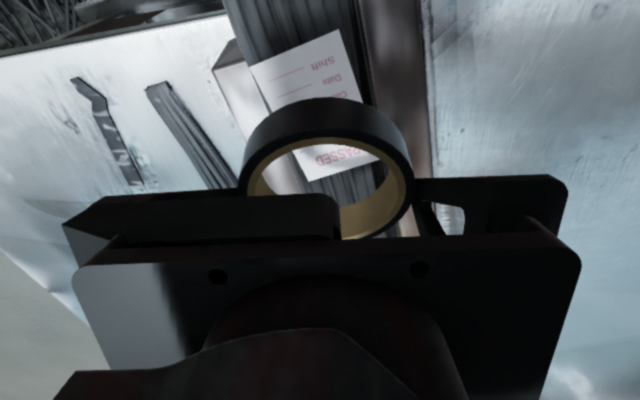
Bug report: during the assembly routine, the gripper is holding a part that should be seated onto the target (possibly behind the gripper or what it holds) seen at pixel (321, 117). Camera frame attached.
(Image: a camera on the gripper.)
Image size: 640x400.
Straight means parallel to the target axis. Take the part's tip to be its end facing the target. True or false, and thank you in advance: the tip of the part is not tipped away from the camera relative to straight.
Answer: True
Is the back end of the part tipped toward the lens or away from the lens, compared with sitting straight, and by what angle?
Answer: Away from the lens, 8.9°
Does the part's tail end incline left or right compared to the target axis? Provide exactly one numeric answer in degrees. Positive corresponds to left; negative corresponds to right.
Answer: -1.3
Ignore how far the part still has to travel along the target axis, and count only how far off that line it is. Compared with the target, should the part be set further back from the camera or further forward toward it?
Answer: Further forward
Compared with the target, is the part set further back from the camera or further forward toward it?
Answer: Further back
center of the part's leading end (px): (325, 167)
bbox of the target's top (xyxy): [248, 28, 382, 182]
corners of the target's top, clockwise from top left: (248, 67), (339, 28), (382, 159), (308, 182)
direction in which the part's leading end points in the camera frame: [-0.01, -0.75, 0.66]
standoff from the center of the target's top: 54.3 mm
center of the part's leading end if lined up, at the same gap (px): (320, 164)
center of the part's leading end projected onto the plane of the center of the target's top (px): (325, 120)
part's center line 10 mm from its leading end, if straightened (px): (325, 179)
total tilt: 9.0°
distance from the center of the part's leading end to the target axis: 3.1 mm
